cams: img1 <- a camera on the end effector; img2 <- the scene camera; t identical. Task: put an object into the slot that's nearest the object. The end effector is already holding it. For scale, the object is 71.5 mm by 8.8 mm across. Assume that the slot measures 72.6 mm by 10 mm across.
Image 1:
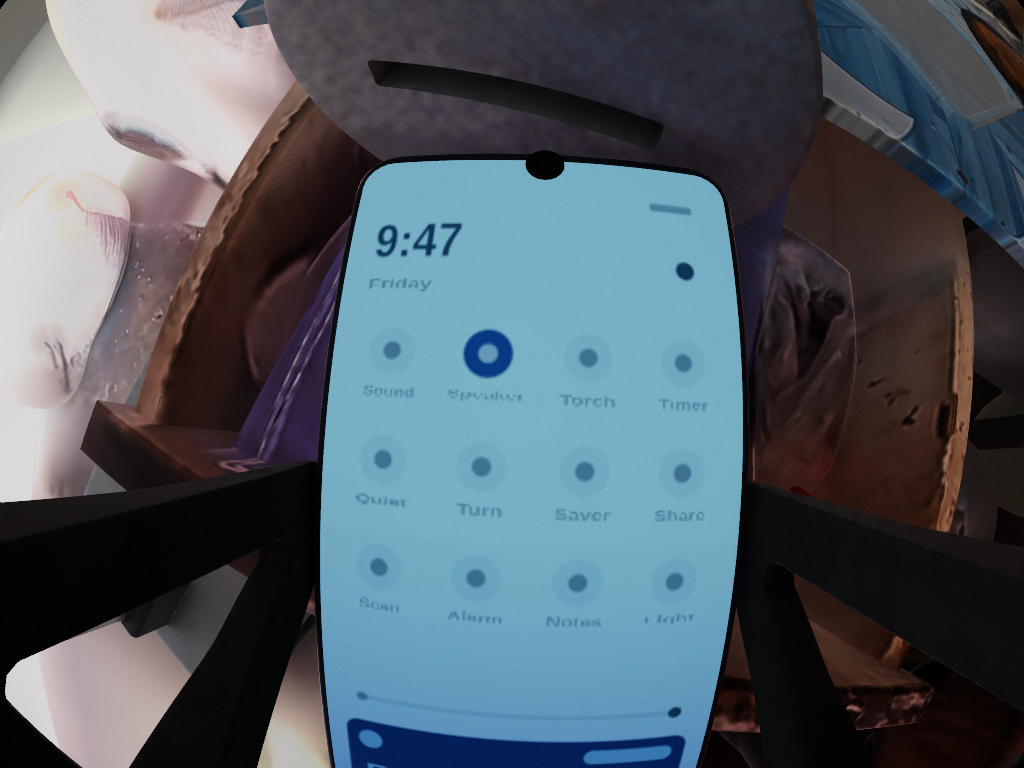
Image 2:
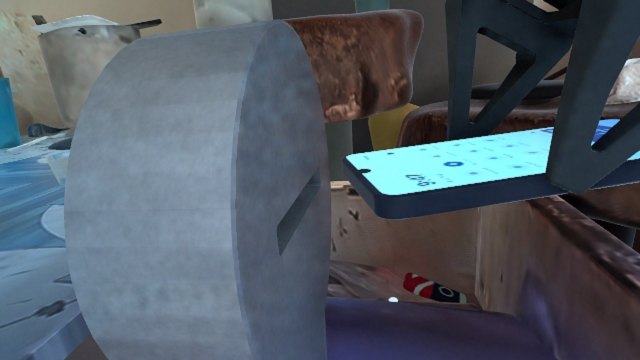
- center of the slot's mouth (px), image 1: (505, 93)
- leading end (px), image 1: (544, 164)
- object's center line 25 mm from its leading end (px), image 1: (541, 278)
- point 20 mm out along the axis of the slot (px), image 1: (469, 155)
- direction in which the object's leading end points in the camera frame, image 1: [0.05, -0.99, 0.16]
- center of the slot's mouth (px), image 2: (303, 201)
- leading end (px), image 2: (355, 182)
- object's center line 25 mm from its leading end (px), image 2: (412, 174)
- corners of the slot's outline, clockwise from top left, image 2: (319, 166), (320, 185), (279, 257), (275, 227)
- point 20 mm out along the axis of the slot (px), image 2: (354, 200)
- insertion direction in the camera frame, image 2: [-0.98, 0.03, 0.19]
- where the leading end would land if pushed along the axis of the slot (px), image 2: (311, 183)
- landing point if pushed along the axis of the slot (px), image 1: (573, 102)
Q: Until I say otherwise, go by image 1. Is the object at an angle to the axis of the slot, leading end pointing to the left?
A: yes
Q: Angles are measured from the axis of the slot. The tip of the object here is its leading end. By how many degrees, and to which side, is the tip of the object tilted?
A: 17° to the left
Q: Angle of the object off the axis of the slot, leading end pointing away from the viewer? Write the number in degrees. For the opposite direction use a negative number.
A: +7
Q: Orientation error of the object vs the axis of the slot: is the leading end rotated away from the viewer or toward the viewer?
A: away
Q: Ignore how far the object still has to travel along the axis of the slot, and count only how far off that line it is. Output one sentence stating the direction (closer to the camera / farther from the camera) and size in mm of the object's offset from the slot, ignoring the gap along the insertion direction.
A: The object is 7.2 mm closer to the camera.
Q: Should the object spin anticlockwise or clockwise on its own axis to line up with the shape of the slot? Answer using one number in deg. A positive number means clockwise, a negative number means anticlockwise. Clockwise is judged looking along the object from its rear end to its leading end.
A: 0
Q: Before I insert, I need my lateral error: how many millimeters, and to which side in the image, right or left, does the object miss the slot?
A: 14.3 mm, right
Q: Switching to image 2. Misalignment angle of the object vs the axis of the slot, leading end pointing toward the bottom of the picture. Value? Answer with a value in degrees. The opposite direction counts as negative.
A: +7
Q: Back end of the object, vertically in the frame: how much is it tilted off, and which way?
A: 7°, up
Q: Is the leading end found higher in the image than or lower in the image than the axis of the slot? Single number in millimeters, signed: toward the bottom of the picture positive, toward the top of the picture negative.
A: -7.2
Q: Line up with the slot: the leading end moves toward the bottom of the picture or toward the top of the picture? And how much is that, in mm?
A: 7.2 mm down
